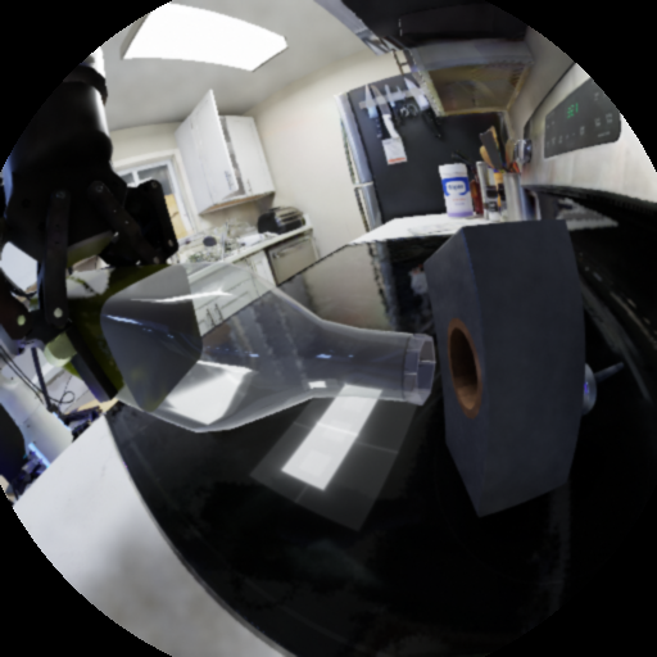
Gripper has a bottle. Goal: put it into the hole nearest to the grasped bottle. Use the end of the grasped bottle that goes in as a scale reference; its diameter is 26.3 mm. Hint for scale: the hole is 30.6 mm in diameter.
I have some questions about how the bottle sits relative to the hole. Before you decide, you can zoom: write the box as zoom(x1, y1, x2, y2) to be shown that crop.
zoom(190, 140, 530, 480)
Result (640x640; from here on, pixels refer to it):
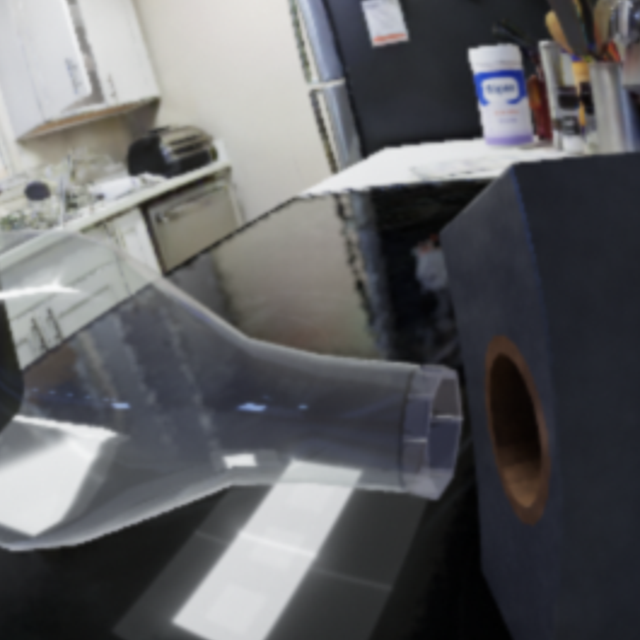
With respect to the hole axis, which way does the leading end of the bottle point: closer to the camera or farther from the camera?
Farther
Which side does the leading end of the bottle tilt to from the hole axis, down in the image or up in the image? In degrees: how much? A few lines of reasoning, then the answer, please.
Leading end at (442, 431)
50 mm back along its center line: (181, 404)
If it were straight, that would be at (190, 470)
The difference has a component of 63.5 px up in the image
At about 5.02 px/mm, that's 63.5 / 5.02 = 12.6 mm
Its tail end leans asin(12.6 / 50) = 15° that way, so its leading end points down in the image
So: 15 deg down
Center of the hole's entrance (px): (512, 430)
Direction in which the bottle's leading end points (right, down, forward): [0.99, 0.09, -0.14]
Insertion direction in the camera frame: [0.96, -0.18, -0.20]
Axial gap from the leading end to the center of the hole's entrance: 14.7 mm
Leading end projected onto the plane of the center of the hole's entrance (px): (514, 416)
